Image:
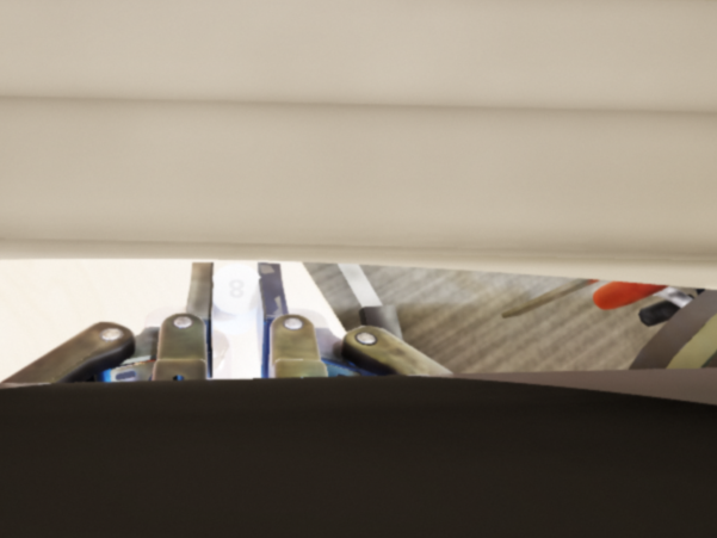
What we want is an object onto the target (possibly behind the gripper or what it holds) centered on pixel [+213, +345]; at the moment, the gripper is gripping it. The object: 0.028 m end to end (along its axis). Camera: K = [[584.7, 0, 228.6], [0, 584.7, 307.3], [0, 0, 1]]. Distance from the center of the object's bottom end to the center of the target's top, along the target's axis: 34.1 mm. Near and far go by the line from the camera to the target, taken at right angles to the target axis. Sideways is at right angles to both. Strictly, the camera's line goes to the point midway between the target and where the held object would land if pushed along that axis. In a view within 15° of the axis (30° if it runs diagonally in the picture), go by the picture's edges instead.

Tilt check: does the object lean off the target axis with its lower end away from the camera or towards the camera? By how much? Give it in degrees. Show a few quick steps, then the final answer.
Lower end at (234, 310)
20 mm back along its center line: (235, 295)
If it were straight, that would be at (245, 292)
The difference has a component of 7.1 px towards the camera
At about 2.85 px/mm, that's 7.1 / 2.85 = 2.5 mm
Its top leans asin(2.5 / 20) = 7° that way, so its lower end points away from the camera
=> Away, 7 degrees
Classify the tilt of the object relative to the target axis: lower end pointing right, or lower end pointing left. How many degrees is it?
Right, 6 degrees
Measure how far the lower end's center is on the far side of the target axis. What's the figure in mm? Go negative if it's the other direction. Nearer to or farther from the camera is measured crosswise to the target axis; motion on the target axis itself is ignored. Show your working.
Lower end at (234, 310), target at (213, 345)
Gap along the axis ≈ 34.1 mm
Pushed straight on, it lands at (220, 335)
Its miss has a component of 11.3 px away from the camera
Scale that way ≈ 2.33 px/mm
Offset = 11.3 / 2.33 = 4.8 mm
=> 4.8
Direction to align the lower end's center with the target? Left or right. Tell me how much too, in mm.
Left, 0.5 mm
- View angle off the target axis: 17 degrees
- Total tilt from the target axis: 9 degrees
